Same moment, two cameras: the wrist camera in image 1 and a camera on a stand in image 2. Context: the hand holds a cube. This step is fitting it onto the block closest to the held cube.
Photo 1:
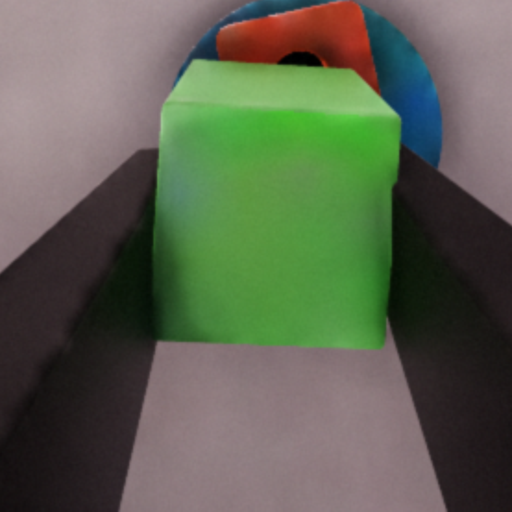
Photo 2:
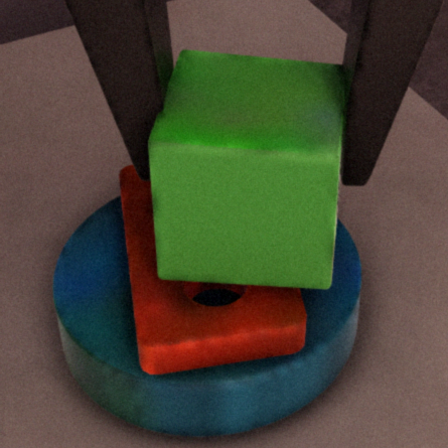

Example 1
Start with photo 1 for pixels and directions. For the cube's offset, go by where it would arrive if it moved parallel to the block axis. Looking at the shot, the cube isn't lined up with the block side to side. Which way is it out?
Left
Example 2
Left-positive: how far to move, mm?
-7.5 mm
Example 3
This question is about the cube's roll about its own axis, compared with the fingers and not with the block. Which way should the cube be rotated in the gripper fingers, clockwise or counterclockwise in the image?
Counterclockwise
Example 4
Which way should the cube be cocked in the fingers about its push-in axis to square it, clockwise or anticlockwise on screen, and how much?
anticlockwise, 5°
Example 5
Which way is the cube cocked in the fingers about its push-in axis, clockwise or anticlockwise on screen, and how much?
clockwise, 5°
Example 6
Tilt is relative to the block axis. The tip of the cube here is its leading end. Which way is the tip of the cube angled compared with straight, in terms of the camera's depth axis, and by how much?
Toward the camera, 4°
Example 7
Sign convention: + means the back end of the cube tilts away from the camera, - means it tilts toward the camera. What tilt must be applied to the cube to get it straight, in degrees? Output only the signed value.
-4
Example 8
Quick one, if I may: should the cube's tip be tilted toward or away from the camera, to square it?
Away
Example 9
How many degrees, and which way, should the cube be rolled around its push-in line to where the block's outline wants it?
16° counterclockwise.
